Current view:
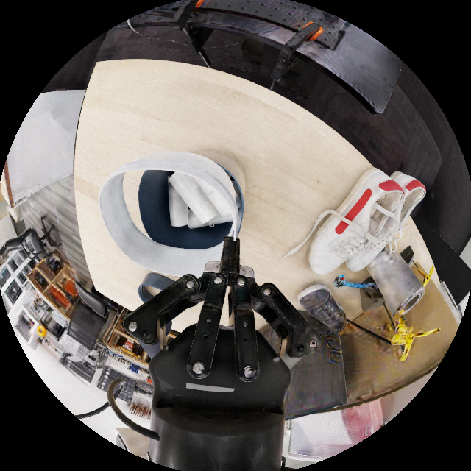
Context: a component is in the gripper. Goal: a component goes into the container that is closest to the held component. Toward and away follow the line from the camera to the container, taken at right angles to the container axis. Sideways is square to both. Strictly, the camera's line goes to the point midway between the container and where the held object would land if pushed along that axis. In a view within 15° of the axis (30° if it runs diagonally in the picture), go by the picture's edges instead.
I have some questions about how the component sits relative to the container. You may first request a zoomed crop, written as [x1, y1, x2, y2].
[90, 100, 330, 340]
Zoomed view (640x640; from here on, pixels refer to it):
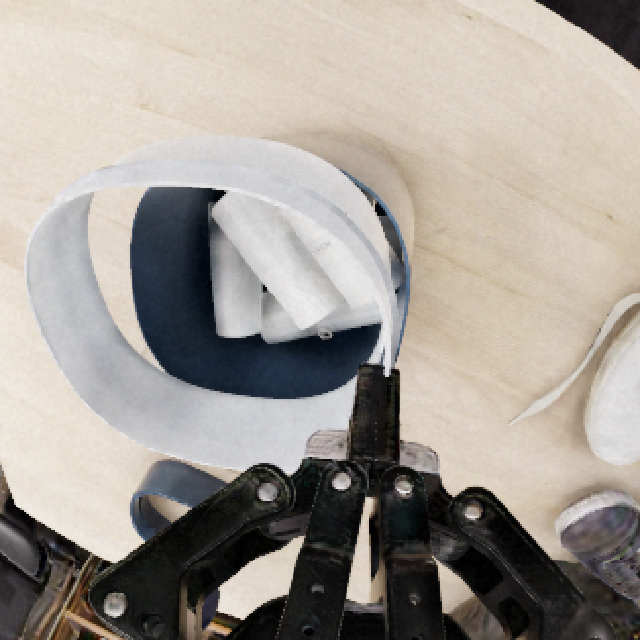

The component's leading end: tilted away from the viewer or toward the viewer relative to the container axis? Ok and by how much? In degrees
Toward, 6.6°

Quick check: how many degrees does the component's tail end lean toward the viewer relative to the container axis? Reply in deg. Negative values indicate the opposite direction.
-6.6

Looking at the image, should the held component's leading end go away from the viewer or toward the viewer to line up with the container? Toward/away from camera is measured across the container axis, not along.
Away

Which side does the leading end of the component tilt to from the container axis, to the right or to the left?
Left

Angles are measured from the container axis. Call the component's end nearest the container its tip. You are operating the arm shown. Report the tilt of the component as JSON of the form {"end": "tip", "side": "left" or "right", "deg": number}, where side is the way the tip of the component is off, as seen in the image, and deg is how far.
{"end": "tip", "side": "left", "deg": 10.4}

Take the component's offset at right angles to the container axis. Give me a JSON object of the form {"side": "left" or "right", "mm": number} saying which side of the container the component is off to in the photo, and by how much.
{"side": "left", "mm": 12.1}

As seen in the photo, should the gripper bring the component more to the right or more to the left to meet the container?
It should bring it more to the right.

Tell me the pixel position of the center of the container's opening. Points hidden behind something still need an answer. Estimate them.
[256, 303]

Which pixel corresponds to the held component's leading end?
[228, 292]

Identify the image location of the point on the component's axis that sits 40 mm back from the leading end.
[193, 364]

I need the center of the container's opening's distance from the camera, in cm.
19.9 cm

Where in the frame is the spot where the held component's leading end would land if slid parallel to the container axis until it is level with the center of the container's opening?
[245, 274]
